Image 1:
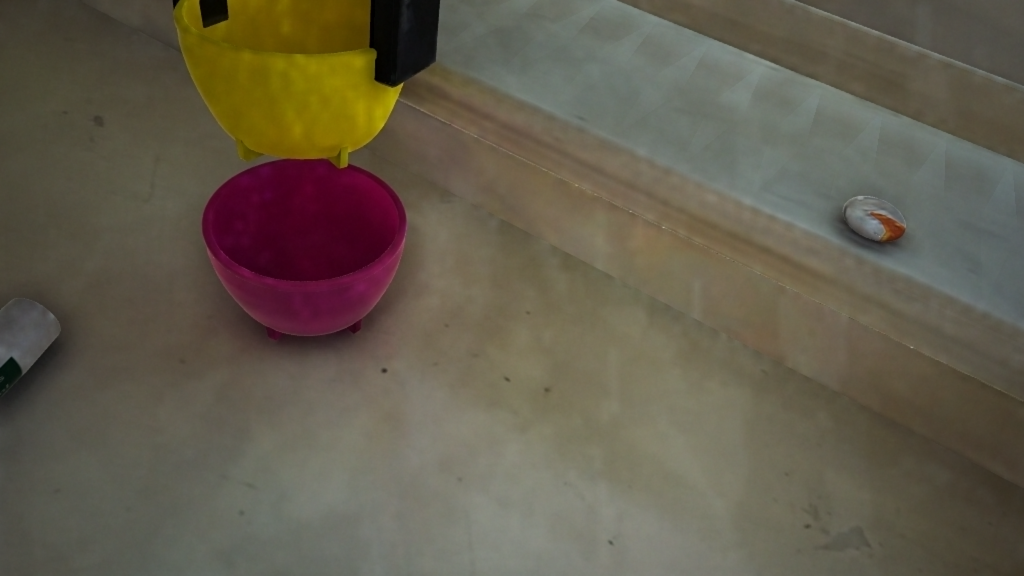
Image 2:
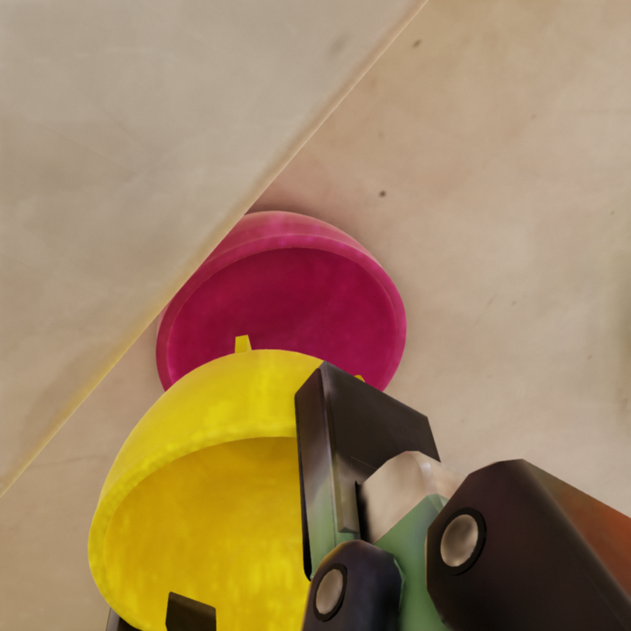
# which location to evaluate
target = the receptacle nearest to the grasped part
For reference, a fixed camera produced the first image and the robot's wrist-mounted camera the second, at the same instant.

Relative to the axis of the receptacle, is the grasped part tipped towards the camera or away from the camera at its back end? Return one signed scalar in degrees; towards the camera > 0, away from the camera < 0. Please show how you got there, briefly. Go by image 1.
Leading end at (304, 133)
30 mm back along its center line: (298, 29)
If it were straight, that would be at (298, 35)
The difference has a component of 7.4 px away from the camera
At about 1.92 px/mm, that's 7.4 / 1.92 = 3.9 mm
Its back end leans asin(3.9 / 30) = 7° that way, so its leading end points towards the camera
=> -7
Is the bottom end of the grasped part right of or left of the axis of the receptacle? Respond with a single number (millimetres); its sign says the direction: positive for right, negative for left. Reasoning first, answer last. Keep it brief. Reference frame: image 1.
Leading end at (304, 133), receptacle at (307, 215)
Gap along the axis ≈ 23.2 mm
Pushed straight in, it lands at (308, 197)
Its miss has a component of 2.2 px right
Scale that way ≈ 3.43 px/mm
Offset = 2.2 / 3.43 = 0.6 mm
=> 0.6
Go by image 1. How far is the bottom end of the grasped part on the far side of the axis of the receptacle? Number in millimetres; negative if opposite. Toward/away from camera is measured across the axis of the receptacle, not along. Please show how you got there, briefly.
Image 1: leading end at (304, 133), receptacle at (307, 215)
Image 2: leading end at (264, 421), receptacle at (285, 352)
Let g be the gap along the axis, d the offset away from image 1's camera, and s the offset to the right in image 1
s ≈ 0.6 mm
In image 1 it looks 23.2 mm out along the axis: 0.76 g + 0.65 d = 23.2
In image 2 it looks -8.3 mm across the axis (right is positive): -0.98 d + 0.19 s = -8.3
Solving: g = 23.2 mm, d = 8.6 mm
=> 8.6
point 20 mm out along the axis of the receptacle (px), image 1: (303, 161)
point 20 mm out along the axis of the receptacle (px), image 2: (303, 407)
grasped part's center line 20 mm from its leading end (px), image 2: (267, 494)
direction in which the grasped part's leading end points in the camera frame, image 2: [-0.08, -0.55, 0.83]
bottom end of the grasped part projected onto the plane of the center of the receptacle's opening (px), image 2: (248, 355)
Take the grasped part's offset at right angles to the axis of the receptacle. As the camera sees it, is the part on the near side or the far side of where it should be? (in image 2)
the near side
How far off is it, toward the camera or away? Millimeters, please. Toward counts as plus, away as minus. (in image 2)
+1.9 mm
